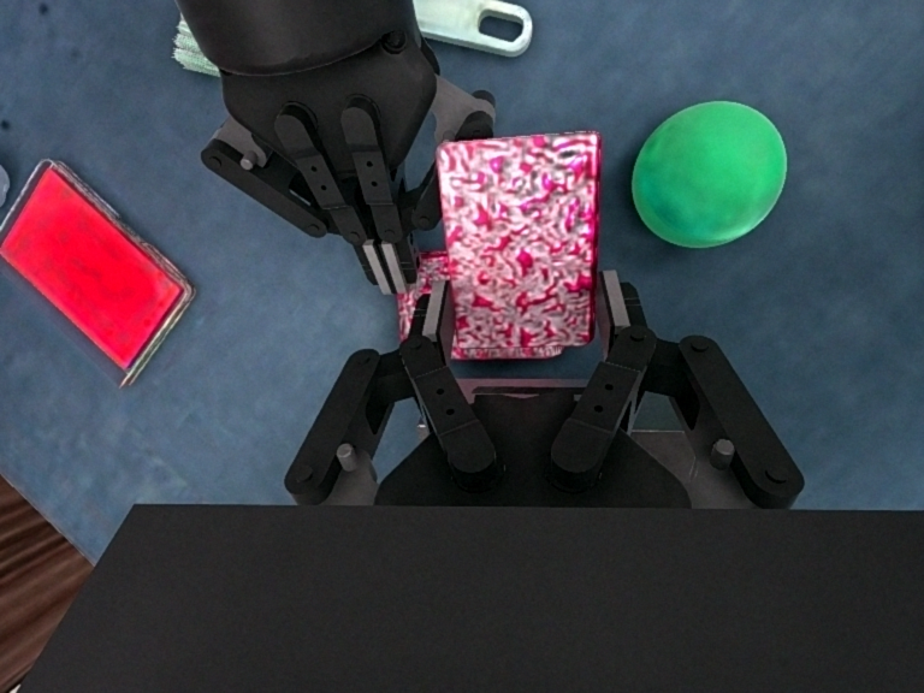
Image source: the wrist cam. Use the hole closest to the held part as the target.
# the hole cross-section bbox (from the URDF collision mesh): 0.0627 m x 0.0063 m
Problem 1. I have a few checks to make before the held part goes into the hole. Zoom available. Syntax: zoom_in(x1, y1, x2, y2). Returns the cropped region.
zoom_in(220, 50, 680, 510)
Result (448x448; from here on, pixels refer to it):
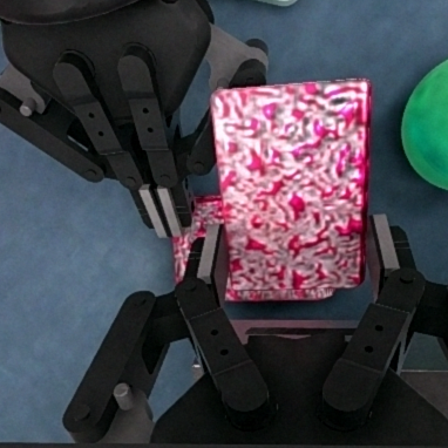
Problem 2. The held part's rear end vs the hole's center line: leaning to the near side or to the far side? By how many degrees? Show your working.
If it were straight, the held part would be seen about 60° from end-on
It's seen about 60° from end-on
Its rear end leans 60 - 60 = 0°
So: 0 deg
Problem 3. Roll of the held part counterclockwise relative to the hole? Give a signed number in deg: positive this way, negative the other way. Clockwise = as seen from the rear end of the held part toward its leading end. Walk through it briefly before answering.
Across its leading end, its midline runs from (235, 290) to (362, 287)
Matched to the hole, that would run from (236, 289) to (362, 288)
So it's rolled about 2° counterclockwise
So: 2
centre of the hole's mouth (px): (308, 331)
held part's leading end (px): (297, 289)
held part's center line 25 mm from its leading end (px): (295, 240)
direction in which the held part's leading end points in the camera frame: [0.10, 0.86, 0.50]
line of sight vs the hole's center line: 55 deg
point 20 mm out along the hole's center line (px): (307, 296)
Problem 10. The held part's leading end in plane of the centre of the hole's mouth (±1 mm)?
no
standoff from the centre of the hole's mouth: 25.2 mm
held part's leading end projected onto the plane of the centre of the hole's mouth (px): (299, 333)
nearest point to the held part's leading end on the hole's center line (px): (307, 286)
